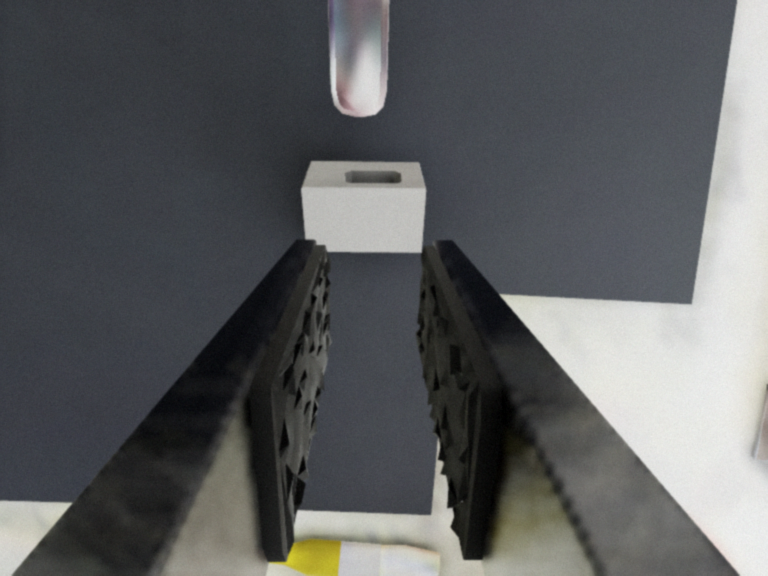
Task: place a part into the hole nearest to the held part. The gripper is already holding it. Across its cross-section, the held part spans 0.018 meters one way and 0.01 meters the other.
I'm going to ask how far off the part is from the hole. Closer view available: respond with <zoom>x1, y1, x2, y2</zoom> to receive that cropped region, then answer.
<zoom>230, 0, 500, 270</zoom>
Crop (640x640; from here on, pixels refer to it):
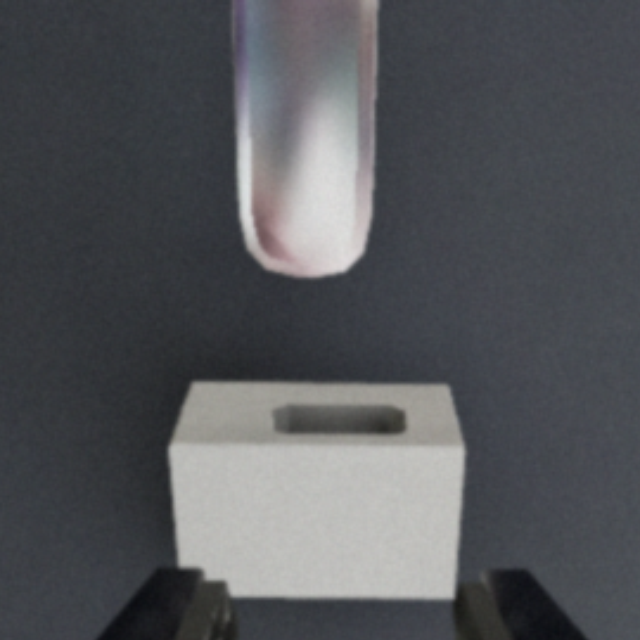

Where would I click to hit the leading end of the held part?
[306, 272]

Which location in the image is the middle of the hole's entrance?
[338, 419]

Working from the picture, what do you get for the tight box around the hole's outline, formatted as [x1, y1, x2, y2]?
[270, 404, 407, 434]

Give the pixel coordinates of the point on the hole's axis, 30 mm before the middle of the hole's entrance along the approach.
[340, 214]

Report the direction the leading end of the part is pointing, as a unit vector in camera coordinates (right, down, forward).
[-0.03, 0.84, 0.54]

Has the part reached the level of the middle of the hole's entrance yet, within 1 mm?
no

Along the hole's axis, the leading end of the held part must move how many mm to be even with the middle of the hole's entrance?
23 mm

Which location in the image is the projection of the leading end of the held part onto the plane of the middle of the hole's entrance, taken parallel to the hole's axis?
[308, 426]

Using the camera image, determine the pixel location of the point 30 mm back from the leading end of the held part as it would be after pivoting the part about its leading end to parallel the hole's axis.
[304, 27]

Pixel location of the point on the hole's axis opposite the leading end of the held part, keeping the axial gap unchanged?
[339, 267]

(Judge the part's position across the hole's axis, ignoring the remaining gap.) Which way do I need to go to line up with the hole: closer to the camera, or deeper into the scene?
Deeper into the scene.

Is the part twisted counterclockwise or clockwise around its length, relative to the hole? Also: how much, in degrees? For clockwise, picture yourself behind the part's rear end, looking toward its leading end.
clockwise, 3 degrees

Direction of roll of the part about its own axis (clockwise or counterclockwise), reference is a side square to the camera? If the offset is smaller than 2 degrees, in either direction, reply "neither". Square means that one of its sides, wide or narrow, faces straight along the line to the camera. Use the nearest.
clockwise
